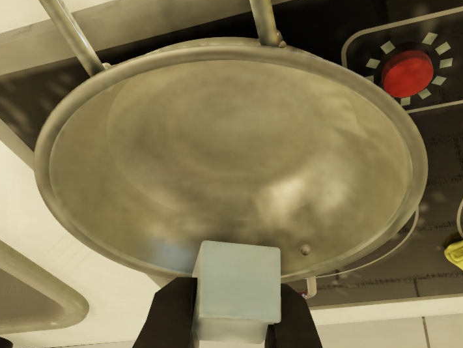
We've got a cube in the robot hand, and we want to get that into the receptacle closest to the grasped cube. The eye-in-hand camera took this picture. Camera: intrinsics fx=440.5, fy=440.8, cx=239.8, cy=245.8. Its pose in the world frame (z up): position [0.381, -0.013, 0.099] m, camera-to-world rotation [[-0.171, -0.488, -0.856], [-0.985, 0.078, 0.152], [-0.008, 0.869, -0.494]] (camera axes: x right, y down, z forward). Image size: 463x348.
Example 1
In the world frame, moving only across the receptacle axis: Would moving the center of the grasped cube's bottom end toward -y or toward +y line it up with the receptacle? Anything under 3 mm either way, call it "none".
-y
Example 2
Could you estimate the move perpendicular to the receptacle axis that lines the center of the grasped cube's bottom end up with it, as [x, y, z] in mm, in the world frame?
[26.9, -4.4, 0.0]
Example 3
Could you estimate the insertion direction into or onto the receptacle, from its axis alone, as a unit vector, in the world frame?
[0.00, 0.00, -1.00]
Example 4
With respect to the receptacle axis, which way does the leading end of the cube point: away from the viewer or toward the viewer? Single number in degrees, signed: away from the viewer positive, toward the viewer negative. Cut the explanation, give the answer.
-2
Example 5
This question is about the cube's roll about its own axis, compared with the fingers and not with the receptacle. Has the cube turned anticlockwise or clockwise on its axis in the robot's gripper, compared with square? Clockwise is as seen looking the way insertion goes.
clockwise
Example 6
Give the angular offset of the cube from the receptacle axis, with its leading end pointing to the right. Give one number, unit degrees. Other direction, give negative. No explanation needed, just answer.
0
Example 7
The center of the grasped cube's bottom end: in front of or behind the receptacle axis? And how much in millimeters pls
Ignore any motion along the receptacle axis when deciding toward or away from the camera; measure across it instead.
behind, 27.3 mm
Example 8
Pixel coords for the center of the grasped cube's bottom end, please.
(234, 260)
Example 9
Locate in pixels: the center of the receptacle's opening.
(232, 208)
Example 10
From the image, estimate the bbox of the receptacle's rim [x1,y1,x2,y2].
[52, 62, 414, 281]
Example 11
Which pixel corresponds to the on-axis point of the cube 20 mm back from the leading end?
(233, 320)
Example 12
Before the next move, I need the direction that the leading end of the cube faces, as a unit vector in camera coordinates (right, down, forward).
[0.01, -0.89, 0.46]
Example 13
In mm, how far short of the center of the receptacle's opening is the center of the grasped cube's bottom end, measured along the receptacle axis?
1.4 mm
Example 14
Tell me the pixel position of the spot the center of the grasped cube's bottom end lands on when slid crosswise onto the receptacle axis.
(232, 213)
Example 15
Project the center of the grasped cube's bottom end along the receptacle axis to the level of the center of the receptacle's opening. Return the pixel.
(234, 256)
